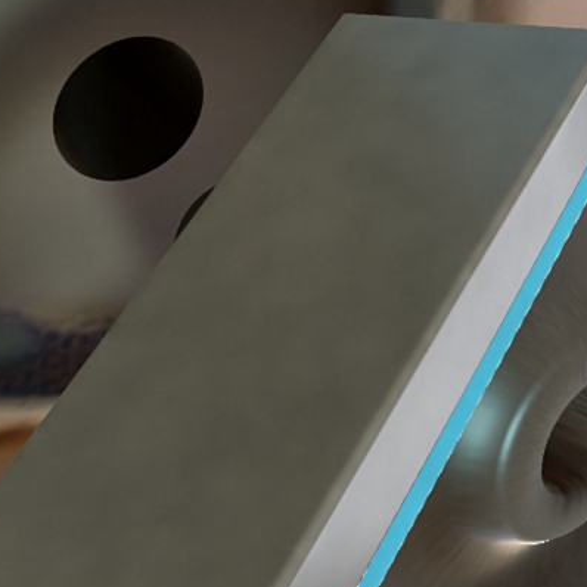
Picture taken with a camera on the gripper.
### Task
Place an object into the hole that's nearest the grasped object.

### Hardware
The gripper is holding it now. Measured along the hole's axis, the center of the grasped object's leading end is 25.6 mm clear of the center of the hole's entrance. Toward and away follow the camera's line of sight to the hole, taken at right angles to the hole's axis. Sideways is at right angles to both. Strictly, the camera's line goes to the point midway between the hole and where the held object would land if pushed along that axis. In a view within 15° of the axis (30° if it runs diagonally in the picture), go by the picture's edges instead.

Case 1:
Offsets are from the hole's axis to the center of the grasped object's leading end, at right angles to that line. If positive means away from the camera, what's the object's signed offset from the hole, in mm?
+3.0 mm
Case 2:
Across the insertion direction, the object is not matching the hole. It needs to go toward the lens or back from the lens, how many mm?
Toward the lens, 3.0 mm.
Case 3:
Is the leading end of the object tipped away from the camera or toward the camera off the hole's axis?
away
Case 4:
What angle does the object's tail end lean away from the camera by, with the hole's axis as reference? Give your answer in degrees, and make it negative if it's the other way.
-3
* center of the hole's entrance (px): (129, 110)
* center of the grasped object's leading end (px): (219, 237)
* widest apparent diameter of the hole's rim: 163 px
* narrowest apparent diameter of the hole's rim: 130 px
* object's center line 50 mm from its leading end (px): (552, 421)
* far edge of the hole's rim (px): (169, 159)
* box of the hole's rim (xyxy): [52, 35, 203, 180]
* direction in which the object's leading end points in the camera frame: [-0.63, -0.35, 0.70]
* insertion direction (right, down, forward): [-0.47, -0.56, 0.68]
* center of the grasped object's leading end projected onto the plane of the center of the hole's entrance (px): (132, 132)
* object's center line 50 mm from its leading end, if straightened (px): (463, 535)
